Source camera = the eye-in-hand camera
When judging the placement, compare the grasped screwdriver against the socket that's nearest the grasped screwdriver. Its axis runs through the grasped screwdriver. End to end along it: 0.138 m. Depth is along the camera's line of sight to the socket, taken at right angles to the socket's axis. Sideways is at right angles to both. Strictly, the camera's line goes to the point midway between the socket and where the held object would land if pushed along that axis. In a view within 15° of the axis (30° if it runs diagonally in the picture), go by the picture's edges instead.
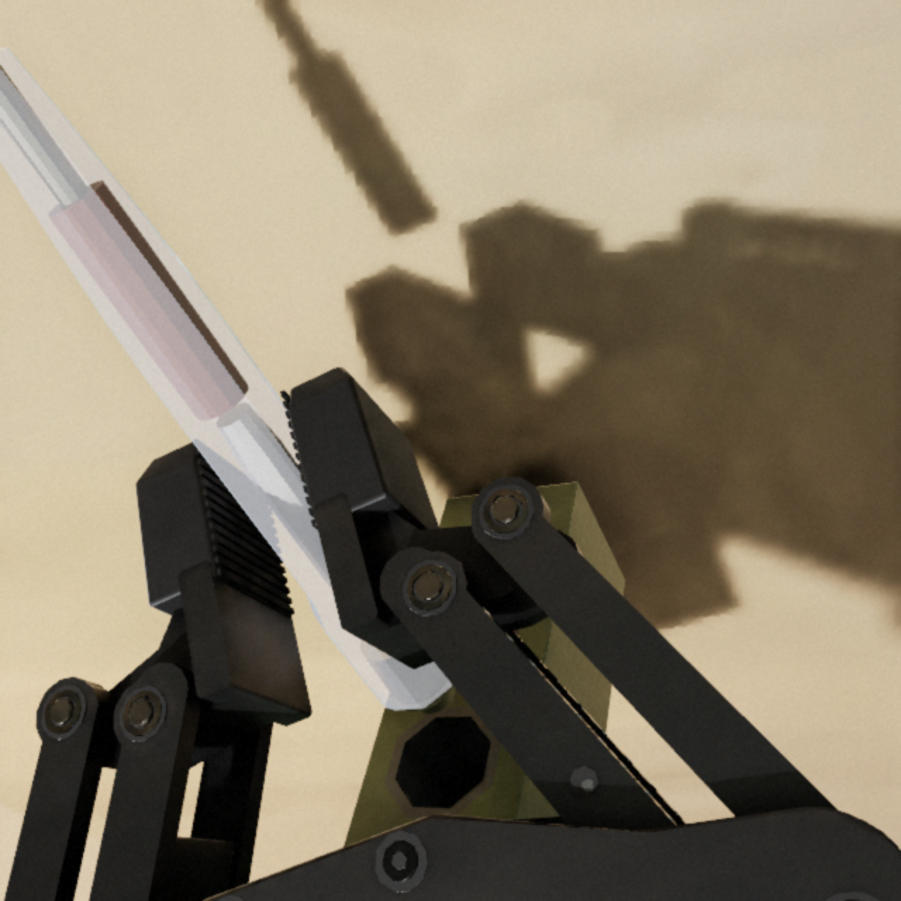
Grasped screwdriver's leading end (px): [437, 698]
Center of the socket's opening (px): [442, 760]
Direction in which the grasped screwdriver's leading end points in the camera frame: [0.44, 0.74, 0.51]
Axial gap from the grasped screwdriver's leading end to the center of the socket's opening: 7.6 mm
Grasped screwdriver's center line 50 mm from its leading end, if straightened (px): [249, 451]
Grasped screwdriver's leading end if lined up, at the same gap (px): [420, 733]
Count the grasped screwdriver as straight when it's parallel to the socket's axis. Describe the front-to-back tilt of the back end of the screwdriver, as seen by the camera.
Leaning away from the camera
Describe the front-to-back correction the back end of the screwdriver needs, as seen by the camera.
Leaning toward the camera
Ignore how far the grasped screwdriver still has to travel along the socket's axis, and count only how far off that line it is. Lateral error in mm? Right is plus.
4.8 mm
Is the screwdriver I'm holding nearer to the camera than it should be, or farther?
It's farther than it should be.
